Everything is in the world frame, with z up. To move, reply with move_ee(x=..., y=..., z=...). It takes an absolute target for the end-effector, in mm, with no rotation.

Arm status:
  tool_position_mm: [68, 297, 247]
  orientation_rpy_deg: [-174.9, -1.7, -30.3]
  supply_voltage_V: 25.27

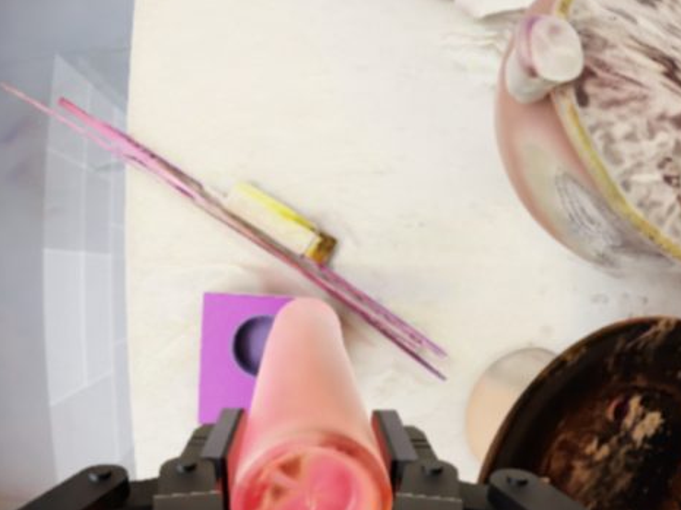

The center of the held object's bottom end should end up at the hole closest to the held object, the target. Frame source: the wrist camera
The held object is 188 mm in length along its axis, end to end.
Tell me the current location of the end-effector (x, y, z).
[68, 297, 247]
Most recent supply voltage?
25.27 V
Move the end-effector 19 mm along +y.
move_ee(x=68, y=316, z=247)
